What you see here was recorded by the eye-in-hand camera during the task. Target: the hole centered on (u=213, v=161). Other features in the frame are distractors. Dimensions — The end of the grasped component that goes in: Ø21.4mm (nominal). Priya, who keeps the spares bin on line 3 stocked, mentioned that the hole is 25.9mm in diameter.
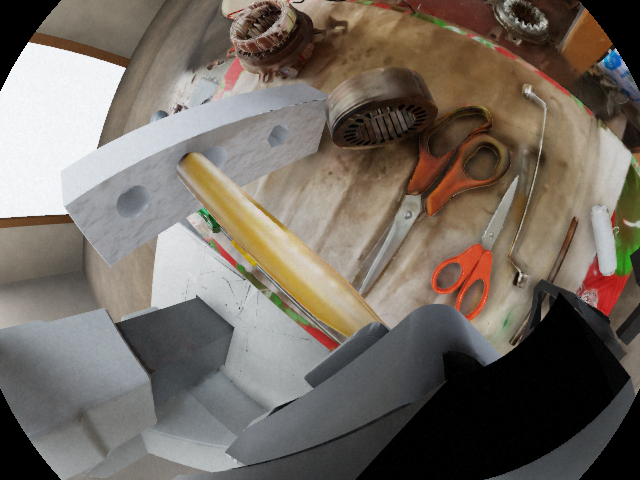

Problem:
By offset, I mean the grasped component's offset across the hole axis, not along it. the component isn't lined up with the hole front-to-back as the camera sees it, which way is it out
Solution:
forward, toward the camera
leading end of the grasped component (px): [188, 164]
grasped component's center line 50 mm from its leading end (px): [231, 209]
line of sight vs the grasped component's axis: 42°
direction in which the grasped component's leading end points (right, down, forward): [-0.73, -0.64, 0.23]
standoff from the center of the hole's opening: 0.0105 m
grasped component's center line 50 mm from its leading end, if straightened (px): [229, 209]
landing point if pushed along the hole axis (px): [182, 156]
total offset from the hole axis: 0.0281 m
